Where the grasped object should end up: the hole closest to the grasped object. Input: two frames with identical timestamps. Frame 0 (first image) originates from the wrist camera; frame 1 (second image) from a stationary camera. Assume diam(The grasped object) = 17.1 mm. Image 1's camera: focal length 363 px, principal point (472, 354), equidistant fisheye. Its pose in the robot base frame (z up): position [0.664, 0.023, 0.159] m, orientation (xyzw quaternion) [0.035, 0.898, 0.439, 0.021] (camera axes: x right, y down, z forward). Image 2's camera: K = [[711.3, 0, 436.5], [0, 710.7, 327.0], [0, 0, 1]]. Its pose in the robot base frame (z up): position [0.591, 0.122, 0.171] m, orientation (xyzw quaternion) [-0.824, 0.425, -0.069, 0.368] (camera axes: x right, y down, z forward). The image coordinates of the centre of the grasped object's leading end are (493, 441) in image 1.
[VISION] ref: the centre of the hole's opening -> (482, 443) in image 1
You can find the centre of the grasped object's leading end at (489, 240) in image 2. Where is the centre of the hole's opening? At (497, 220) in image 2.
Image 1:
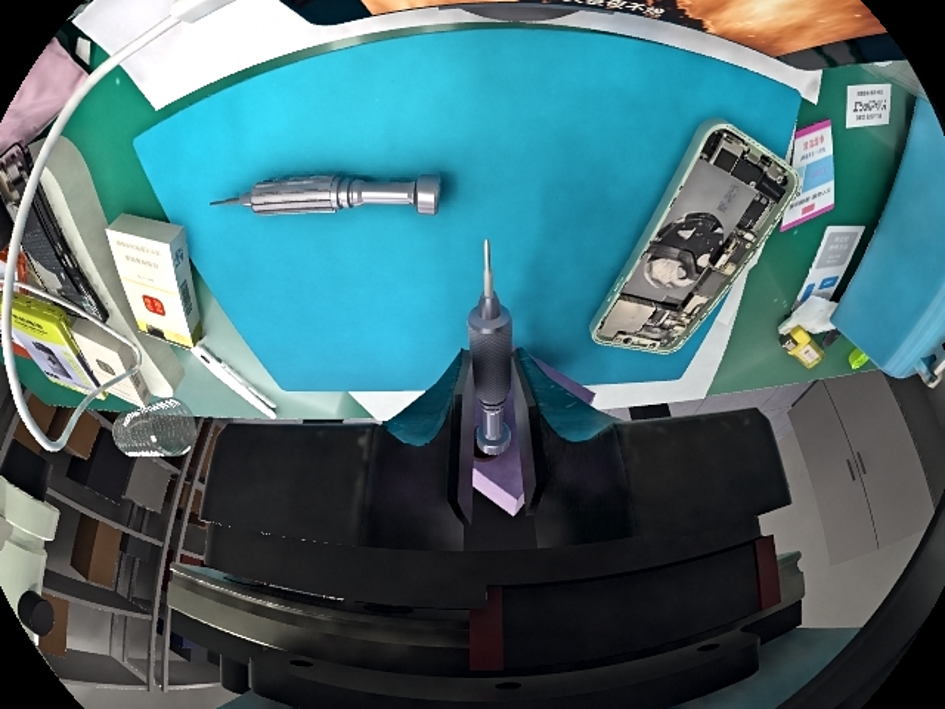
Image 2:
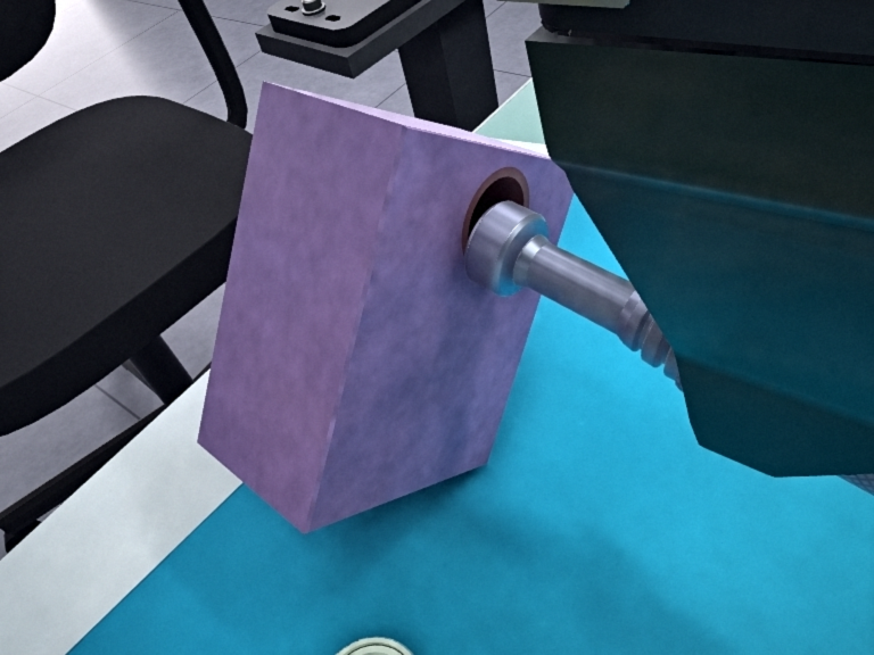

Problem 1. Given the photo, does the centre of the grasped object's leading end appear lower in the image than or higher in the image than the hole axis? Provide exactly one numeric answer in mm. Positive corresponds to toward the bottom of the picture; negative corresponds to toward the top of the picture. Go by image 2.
+4.1
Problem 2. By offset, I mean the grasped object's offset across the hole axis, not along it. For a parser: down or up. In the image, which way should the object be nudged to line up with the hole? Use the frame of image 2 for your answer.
up
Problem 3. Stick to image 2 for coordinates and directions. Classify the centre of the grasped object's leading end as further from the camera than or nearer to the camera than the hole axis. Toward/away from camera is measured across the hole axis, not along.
Nearer
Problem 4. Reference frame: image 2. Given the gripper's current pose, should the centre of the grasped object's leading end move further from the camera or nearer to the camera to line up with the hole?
Further
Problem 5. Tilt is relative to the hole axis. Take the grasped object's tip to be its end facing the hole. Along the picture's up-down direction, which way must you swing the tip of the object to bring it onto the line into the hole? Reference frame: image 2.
Downward
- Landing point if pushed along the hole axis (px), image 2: (479, 236)
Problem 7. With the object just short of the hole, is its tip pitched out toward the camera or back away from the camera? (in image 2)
Out toward the camera
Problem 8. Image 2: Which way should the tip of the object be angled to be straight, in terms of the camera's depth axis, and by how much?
Away from the camera, 5°
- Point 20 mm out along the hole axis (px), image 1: (481, 426)
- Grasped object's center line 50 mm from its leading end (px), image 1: (491, 378)
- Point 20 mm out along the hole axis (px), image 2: (581, 252)
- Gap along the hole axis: 2.5 mm
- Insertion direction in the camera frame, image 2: [-0.74, -0.38, 0.56]
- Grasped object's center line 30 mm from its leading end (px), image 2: (624, 308)
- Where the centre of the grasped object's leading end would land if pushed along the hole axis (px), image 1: (493, 443)
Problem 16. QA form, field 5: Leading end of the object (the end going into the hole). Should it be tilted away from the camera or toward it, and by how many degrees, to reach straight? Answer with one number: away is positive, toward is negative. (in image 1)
7°
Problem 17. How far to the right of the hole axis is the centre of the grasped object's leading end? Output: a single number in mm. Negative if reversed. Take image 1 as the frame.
+5.6
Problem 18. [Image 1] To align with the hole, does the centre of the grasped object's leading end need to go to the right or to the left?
Left
